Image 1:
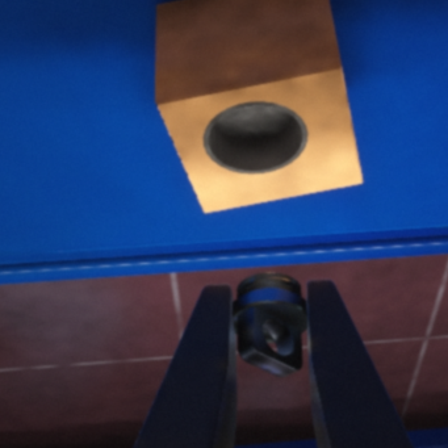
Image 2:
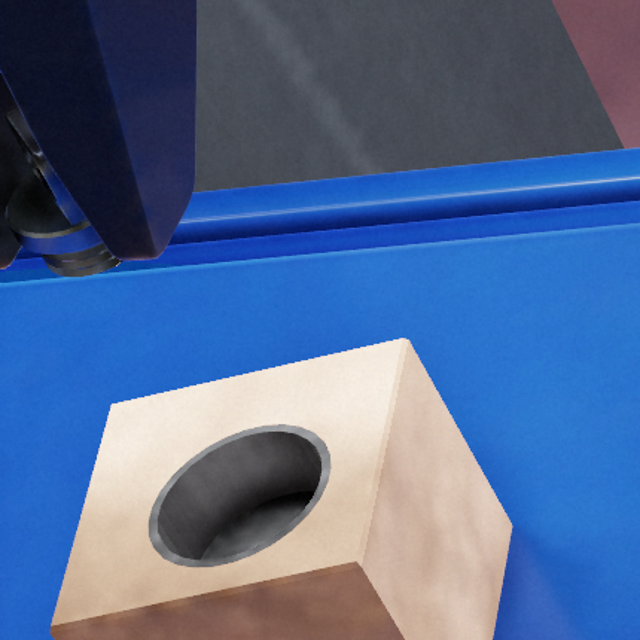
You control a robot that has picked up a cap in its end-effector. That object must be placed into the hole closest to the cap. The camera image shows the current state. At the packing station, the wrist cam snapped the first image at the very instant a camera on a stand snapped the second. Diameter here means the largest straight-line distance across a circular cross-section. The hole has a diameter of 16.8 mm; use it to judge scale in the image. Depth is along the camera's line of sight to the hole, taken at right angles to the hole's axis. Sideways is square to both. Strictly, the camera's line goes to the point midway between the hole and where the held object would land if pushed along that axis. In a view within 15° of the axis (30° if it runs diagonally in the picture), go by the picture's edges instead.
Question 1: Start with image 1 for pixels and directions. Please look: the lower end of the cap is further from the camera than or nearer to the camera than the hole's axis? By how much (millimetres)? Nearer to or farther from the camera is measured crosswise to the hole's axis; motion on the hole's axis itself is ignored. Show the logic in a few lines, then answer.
Image 1: leading end at (269, 288), hole at (255, 139)
Image 2: leading end at (98, 241), hole at (239, 494)
Let g be the gap along the axis, d the offset away from image 1's camera, and s the offset to the right in image 1
s ≈ -0.1 mm
In image 1 it looks 23.6 mm out along the axis: 0.73 g + 0.69 d = 23.6
In image 2 it looks 1.2 mm across the axis (right is positive): 0.63 d - 0.78 s = 1.2
Solving: g = 30.6 mm, d = 1.8 mm
=> further, 1.8 mm

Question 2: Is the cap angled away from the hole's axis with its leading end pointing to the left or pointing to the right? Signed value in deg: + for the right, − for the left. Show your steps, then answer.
Leading end at (269, 288)
10 mm back along its center line: (270, 345)
If it were straight, that would be at (274, 344)
The difference has a component of 3.9 px to the left
At about 6.66 px/mm, that's 3.9 / 6.66 = 0.6 mm
Its tail end leans asin(0.6 / 10) = 3° that way, so its leading end points to the right
=> 3
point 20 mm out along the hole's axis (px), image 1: (264, 228)
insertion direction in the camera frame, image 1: [-0.11, -0.78, 0.61]
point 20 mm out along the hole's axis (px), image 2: (144, 341)
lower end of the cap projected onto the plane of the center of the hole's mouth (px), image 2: (246, 480)
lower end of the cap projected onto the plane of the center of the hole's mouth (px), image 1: (256, 146)

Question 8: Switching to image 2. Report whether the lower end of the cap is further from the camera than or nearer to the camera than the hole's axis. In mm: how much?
further, 1.5 mm

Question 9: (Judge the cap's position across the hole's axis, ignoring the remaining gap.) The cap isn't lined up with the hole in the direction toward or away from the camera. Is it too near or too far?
Too far
